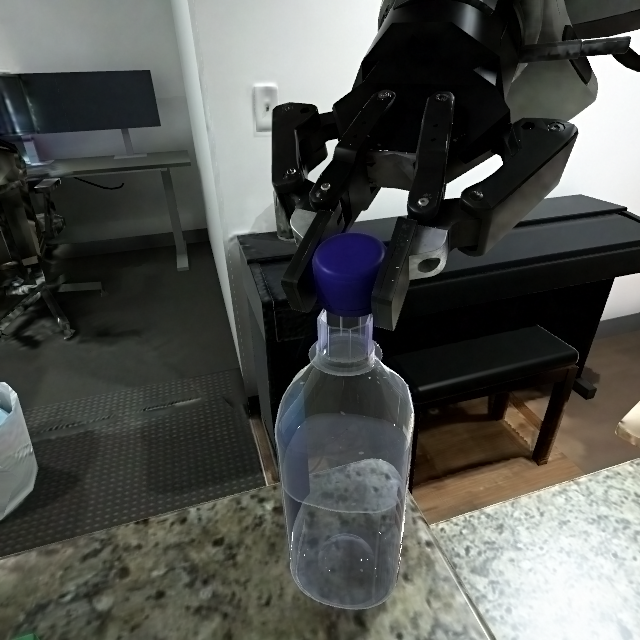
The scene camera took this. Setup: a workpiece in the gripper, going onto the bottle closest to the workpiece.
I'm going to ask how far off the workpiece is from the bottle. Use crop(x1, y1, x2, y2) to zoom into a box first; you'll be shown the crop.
crop(280, 210, 420, 350)
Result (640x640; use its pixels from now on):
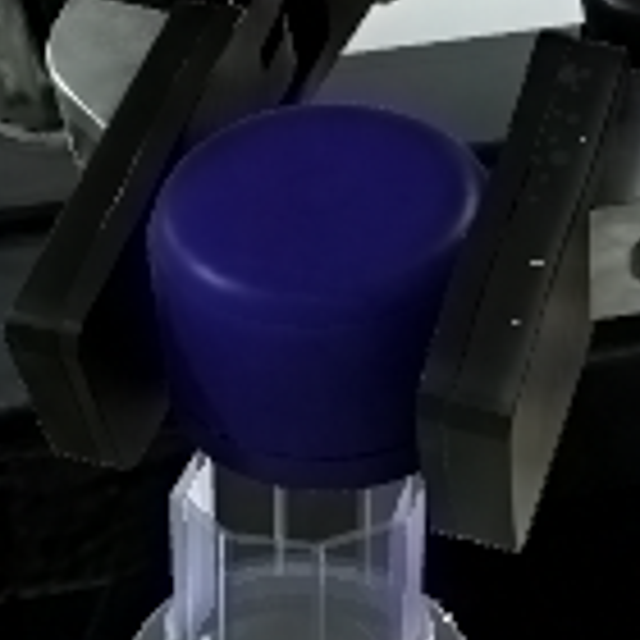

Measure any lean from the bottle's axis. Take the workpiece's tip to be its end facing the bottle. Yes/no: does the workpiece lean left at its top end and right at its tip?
yes

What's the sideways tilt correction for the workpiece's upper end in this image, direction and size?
Right, 3°

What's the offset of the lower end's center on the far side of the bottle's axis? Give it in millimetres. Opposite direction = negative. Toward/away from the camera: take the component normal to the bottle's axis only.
-2.7

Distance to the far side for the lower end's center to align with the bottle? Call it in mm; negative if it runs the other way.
+2.7

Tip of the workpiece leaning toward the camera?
No

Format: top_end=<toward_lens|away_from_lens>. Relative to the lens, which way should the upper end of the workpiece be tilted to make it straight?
top_end=away_from_lens

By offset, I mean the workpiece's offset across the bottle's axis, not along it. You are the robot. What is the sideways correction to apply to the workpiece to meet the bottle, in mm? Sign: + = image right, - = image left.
-2.9 mm

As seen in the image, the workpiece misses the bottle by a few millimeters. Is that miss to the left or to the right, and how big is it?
To the right, 2.9 mm

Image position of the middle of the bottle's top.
(298, 484)

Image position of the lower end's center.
(331, 375)

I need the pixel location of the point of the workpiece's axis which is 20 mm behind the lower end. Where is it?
(321, 195)

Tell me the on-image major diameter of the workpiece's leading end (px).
330 px

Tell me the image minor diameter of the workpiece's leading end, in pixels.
225 px

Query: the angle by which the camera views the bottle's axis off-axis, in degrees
61°

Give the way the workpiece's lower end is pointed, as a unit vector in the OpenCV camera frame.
[0.10, 0.68, 0.72]

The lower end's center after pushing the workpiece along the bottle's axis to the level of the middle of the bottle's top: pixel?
(330, 499)

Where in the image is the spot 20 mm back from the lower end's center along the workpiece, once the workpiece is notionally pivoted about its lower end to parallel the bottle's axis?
(334, 159)
